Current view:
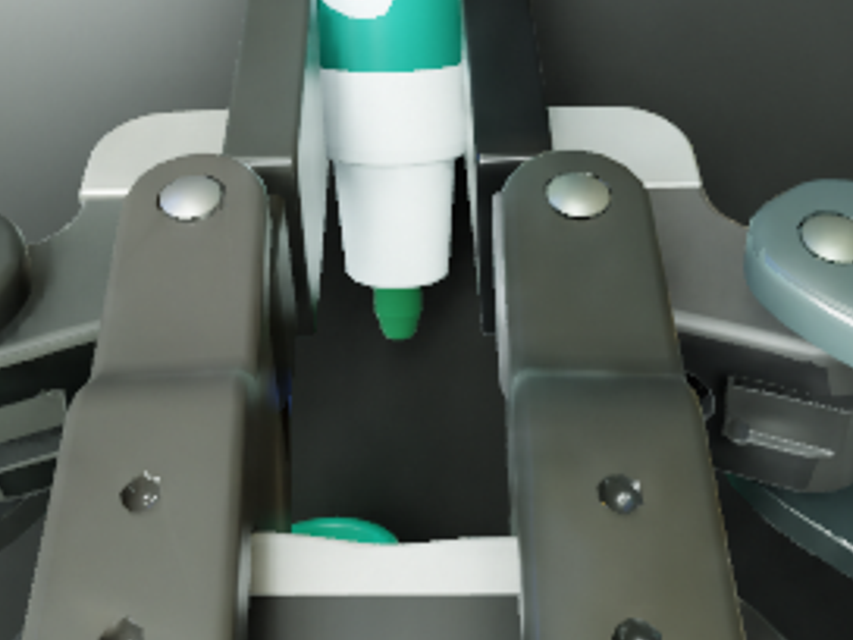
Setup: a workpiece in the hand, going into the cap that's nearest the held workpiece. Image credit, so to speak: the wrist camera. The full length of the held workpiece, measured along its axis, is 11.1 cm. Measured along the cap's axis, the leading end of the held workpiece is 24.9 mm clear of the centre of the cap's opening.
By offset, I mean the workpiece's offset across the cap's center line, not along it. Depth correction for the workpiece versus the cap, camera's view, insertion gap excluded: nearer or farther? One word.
farther
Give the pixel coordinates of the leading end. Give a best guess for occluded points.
(399,336)
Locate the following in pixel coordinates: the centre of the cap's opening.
(328,550)
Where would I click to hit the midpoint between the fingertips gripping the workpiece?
(390,11)
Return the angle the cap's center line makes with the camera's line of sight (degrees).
63°
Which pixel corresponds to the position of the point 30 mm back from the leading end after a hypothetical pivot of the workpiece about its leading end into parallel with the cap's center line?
(386,64)
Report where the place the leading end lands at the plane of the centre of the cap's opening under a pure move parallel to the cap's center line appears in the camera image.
(409,558)
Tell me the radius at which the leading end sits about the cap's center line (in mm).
9.4 mm
